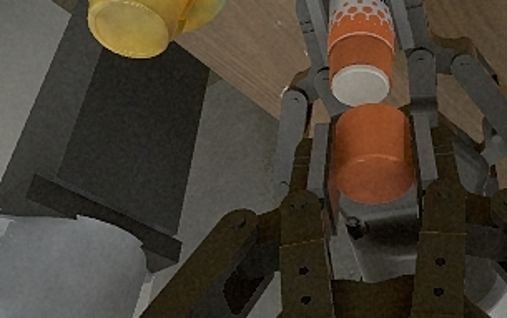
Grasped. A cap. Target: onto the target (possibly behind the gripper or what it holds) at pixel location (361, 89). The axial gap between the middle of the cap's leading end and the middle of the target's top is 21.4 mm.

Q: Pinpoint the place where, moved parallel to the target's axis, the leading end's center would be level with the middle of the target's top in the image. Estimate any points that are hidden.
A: (371, 85)
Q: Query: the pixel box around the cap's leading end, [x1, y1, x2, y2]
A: [335, 102, 410, 153]
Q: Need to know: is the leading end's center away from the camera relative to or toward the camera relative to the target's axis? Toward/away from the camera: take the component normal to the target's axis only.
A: toward
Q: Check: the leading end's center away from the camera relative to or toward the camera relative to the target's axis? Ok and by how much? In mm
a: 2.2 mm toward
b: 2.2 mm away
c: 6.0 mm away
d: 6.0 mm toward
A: a
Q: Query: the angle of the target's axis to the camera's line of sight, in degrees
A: 48
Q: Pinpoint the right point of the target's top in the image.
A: (390, 89)
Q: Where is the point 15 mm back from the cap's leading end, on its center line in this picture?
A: (373, 160)
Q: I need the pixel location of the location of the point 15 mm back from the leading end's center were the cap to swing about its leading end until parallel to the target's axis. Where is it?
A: (373, 162)
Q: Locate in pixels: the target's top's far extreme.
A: (361, 108)
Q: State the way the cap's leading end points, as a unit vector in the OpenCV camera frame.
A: [0.00, -0.78, 0.63]
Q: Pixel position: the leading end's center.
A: (372, 129)
